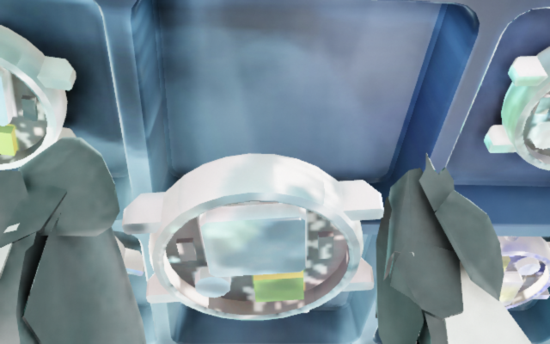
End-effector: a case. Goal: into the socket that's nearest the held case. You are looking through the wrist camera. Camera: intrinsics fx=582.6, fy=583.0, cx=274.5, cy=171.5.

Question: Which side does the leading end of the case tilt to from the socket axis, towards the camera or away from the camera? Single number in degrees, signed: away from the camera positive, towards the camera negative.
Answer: 3.7
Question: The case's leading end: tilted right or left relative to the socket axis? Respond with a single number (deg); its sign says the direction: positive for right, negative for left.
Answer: -0.6
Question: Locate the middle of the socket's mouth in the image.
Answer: (294, 131)
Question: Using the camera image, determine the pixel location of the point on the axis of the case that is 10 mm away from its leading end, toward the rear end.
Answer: (257, 266)
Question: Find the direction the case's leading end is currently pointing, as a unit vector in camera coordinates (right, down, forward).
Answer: [-0.05, -0.70, 0.72]
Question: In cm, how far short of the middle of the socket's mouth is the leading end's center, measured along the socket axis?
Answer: 2.36 cm
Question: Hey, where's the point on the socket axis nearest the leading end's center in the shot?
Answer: (301, 220)
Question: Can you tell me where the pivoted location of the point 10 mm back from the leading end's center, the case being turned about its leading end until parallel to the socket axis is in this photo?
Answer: (256, 268)
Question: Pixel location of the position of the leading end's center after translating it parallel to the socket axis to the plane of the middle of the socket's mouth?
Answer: (254, 132)
